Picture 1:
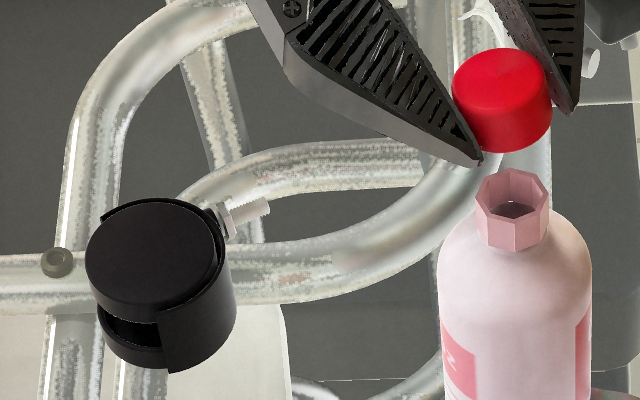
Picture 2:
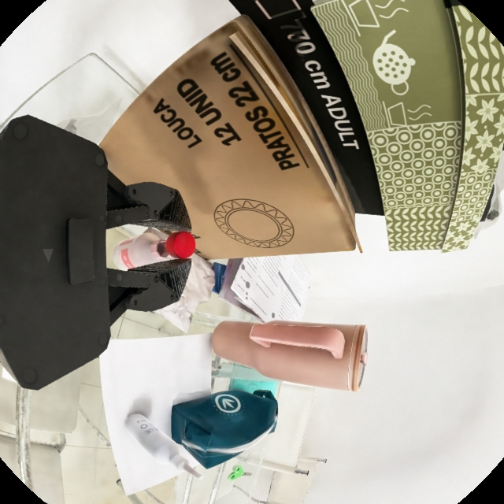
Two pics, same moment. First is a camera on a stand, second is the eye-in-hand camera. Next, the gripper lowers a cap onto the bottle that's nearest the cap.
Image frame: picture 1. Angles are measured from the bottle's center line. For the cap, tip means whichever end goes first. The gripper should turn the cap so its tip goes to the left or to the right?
So the tip goes to the left.
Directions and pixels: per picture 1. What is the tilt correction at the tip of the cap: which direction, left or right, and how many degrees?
Left, 7°
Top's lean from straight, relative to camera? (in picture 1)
3° away from the camera.
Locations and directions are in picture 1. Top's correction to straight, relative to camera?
3° toward the camera.
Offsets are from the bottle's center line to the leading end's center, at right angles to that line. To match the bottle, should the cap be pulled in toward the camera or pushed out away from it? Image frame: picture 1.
Pulled in
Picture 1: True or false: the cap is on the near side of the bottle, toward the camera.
False
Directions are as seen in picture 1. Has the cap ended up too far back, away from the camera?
Yes
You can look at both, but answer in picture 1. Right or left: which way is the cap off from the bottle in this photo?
It's off to the left.
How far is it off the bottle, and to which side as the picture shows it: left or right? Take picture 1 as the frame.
0.9 mm to the left
